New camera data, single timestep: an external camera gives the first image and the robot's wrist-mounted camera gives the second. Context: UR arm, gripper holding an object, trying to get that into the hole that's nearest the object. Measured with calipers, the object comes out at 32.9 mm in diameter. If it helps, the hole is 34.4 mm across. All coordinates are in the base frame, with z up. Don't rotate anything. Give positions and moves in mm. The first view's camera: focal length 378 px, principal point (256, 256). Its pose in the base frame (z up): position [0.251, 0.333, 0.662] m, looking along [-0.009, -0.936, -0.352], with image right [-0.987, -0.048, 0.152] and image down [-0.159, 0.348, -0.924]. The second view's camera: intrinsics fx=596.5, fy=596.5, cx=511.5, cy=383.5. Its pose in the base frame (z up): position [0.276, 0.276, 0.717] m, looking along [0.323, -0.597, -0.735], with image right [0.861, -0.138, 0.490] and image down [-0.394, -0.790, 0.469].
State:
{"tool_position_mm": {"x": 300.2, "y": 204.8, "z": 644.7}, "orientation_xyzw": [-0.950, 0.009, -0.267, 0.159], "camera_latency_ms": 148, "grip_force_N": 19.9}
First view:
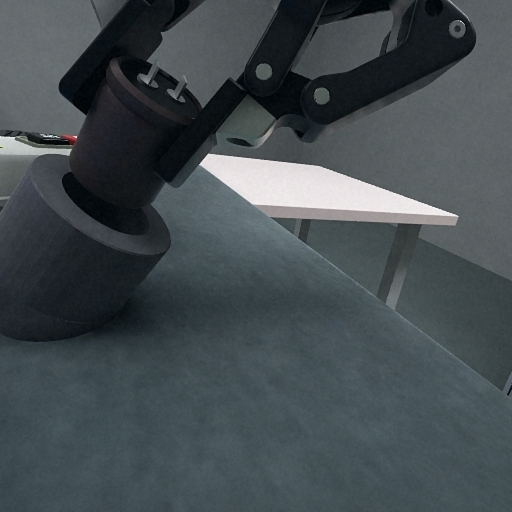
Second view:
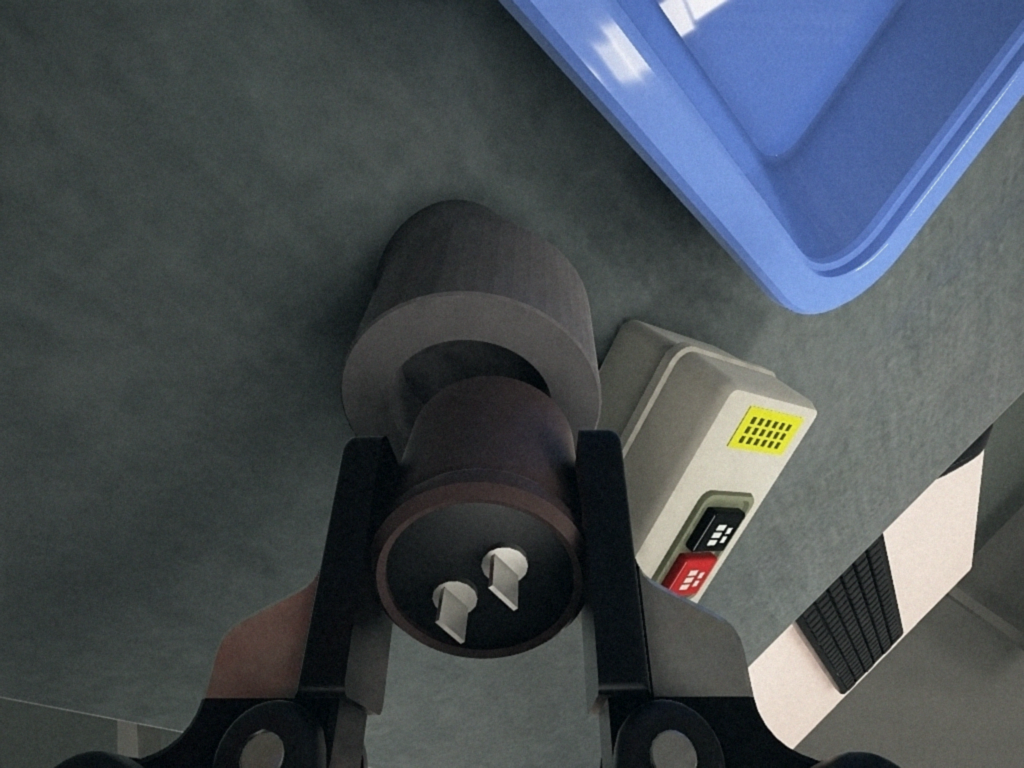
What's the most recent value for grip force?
19.9 N
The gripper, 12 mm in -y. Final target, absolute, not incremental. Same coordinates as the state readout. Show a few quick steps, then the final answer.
Now at {"x": 300.2, "y": 204.8, "z": 644.7}
Move by {"x": 0.0, "y": -12.0, "z": 0.0}
x: 300.2 + 0.0 = 300.2
y: 204.8 - 12.0 = 192.8
z: 644.7 + 0.0 = 644.7
So: {"x": 300.2, "y": 192.8, "z": 644.7}
